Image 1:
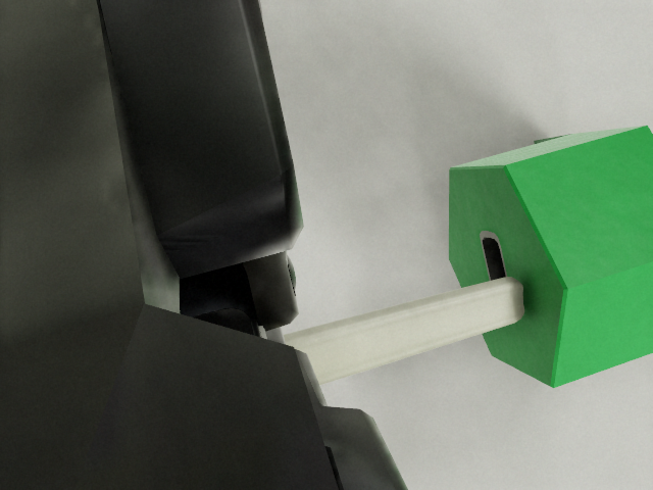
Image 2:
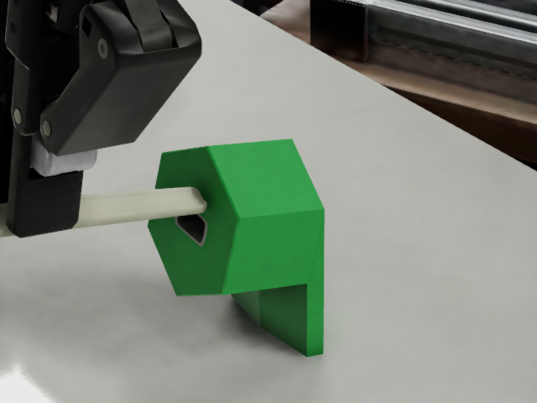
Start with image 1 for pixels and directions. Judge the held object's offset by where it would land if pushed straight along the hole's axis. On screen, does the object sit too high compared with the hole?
No

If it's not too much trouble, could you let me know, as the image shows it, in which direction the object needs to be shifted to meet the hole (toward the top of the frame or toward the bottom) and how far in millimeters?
Toward the top of the frame, 6.9 mm

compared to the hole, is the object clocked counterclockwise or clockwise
clockwise

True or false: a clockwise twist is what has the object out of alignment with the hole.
True

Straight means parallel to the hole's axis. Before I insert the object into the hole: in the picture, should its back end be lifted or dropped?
Dropped

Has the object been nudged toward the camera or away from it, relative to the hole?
Toward it

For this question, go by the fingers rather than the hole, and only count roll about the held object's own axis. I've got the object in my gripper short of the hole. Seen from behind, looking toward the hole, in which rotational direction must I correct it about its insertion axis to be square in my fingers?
Counter-clockwise
